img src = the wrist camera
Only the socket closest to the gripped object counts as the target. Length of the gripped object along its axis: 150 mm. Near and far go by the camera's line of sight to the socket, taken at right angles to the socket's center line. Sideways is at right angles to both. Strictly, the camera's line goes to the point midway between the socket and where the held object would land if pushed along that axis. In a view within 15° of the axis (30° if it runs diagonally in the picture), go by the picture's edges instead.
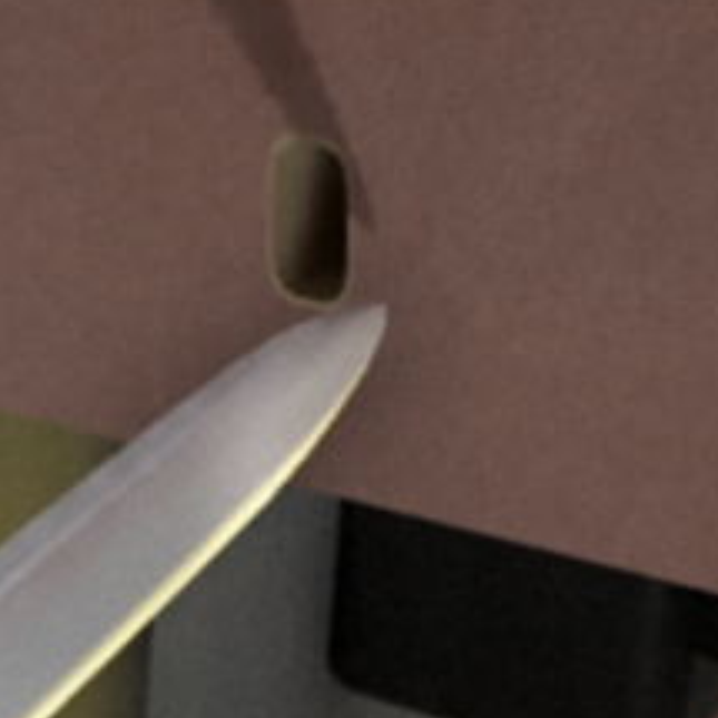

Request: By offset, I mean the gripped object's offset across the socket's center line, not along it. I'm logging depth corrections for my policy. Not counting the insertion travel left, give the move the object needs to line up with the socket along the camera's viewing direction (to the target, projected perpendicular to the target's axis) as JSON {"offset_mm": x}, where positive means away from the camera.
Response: {"offset_mm": 2}
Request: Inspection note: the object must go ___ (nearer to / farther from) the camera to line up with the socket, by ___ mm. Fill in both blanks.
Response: Farther from, 2 mm
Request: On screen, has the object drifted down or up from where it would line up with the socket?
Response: Down
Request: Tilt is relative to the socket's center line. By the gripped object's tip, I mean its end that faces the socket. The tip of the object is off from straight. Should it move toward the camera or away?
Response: toward
